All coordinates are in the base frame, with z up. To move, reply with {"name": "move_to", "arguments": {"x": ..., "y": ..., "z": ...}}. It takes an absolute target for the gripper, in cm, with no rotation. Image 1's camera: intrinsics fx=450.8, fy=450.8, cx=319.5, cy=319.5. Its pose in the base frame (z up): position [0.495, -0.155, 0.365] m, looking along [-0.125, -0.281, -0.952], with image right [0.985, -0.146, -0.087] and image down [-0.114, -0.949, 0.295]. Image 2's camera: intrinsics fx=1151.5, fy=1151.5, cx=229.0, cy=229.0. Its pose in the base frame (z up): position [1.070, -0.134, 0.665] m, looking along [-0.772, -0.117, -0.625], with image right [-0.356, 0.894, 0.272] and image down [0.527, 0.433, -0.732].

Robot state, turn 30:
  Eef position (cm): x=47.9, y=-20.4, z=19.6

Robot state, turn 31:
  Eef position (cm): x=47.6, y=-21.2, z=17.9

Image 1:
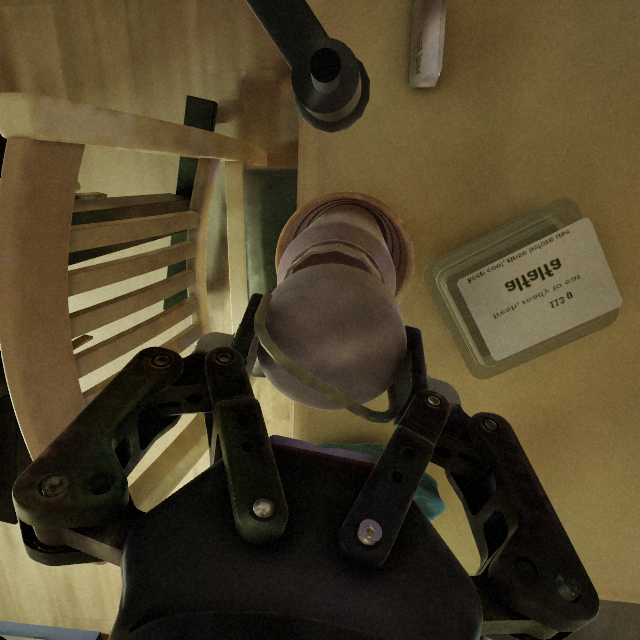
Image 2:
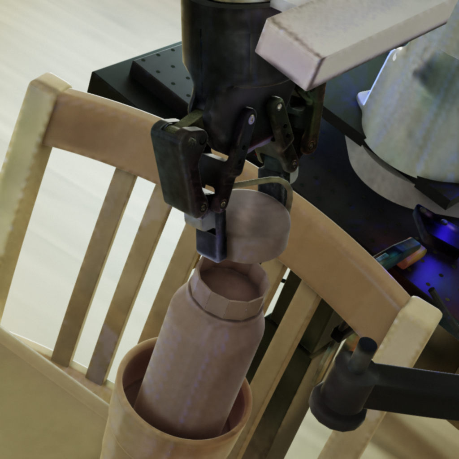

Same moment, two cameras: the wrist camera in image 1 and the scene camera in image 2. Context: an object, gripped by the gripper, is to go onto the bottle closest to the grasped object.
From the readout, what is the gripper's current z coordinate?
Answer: 17.9 cm

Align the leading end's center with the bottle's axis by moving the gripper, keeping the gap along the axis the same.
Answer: {"name": "move_to", "arguments": {"x": 47.4, "y": -20.9, "z": 17.9}}

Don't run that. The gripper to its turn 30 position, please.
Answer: {"name": "move_to", "arguments": {"x": 47.9, "y": -20.4, "z": 19.6}}

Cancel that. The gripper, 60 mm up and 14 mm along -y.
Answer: {"name": "move_to", "arguments": {"x": 47.6, "y": -22.6, "z": 23.9}}
